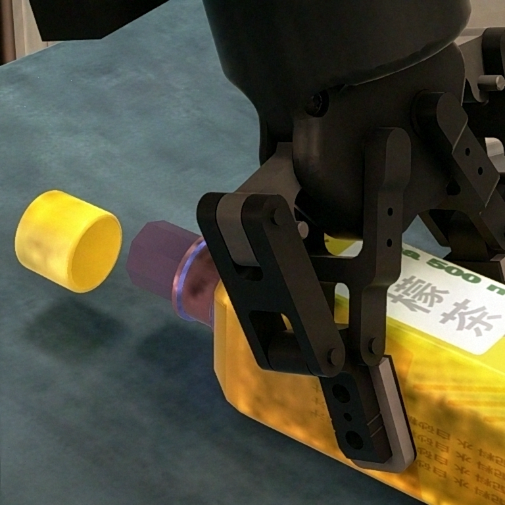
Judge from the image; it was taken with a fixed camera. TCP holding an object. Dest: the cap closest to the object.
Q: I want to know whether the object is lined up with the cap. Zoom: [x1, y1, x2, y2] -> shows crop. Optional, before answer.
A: [0, 140, 220, 360]
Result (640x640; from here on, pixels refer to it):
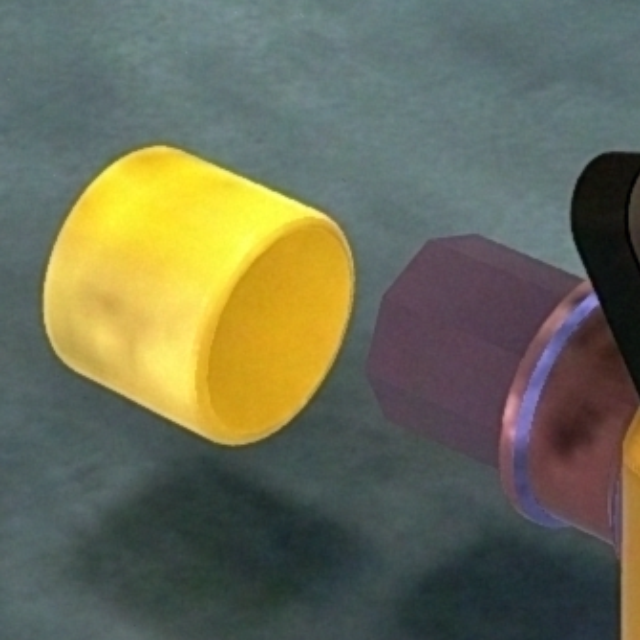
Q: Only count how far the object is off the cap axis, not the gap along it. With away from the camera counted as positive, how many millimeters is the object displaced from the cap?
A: 11.6 mm
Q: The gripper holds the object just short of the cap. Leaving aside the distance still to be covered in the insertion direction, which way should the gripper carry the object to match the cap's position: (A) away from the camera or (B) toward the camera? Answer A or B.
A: B
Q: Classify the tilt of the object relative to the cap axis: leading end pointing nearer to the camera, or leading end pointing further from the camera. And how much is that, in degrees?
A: Further, 1 degree
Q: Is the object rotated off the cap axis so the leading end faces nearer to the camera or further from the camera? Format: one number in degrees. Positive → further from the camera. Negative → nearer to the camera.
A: 1
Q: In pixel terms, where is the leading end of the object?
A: (429, 325)
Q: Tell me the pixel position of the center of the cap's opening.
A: (279, 331)
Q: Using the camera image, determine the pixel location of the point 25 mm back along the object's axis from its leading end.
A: (595, 401)
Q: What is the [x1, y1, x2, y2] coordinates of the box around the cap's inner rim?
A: [207, 229, 349, 432]
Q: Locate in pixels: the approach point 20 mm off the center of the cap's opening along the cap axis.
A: (410, 394)
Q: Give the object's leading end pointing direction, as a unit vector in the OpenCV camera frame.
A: [-0.80, -0.35, 0.49]
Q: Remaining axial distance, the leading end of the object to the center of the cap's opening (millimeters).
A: 11.3 mm
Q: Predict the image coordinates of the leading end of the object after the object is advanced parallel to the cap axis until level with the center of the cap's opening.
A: (356, 291)
